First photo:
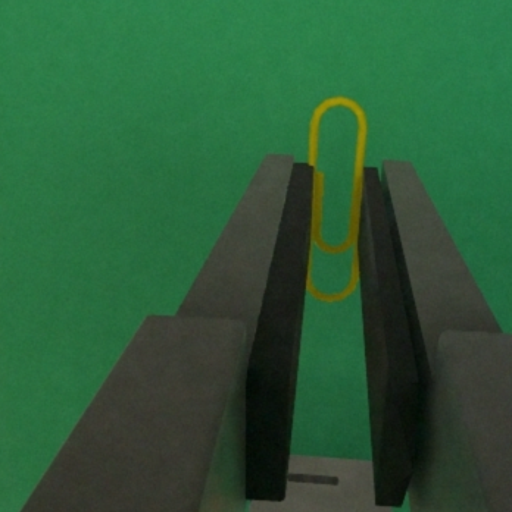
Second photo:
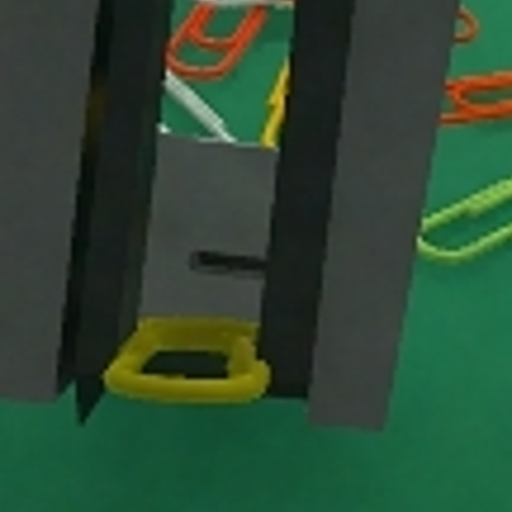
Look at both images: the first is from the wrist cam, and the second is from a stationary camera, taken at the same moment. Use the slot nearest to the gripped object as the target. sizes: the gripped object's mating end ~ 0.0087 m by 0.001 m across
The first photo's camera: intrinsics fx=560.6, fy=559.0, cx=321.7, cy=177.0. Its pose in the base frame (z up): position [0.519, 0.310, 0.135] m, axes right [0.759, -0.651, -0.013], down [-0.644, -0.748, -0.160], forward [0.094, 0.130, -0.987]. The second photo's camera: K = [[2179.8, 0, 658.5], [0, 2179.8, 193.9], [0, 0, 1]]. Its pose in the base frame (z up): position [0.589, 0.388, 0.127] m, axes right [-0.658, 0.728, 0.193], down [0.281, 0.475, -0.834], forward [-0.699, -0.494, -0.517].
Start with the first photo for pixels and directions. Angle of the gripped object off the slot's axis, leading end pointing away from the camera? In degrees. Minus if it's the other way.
-1

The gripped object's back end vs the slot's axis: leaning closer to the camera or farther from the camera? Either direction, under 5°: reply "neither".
neither

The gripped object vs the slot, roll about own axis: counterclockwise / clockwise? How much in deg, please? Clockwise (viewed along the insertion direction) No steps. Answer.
3° counterclockwise

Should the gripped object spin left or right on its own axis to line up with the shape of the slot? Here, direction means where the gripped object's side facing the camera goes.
Left

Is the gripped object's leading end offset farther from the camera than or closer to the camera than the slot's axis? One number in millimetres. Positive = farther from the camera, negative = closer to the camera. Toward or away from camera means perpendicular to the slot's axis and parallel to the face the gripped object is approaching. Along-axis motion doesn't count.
+2

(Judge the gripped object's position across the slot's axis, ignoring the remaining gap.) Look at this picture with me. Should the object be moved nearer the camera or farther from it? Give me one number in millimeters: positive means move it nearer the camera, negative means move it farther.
+2 mm
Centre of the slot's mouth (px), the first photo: (313, 479)
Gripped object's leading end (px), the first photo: (329, 301)
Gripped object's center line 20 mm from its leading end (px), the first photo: (337, 183)
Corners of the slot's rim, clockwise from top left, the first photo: (287, 472), (339, 476), (339, 485), (286, 481)
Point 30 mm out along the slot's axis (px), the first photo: (322, 343)
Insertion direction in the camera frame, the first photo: [-0.06, 0.92, 0.39]
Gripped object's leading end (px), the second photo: (211, 326)
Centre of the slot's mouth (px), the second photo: (247, 267)
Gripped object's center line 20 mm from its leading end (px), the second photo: (187, 361)
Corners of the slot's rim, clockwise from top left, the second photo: (188, 249), (309, 264), (306, 286), (185, 271)
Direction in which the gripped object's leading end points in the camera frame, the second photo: [-0.14, -0.03, 0.99]
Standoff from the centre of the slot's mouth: 37 mm
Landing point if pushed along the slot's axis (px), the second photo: (237, 291)
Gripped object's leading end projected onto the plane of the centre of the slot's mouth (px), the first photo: (316, 469)
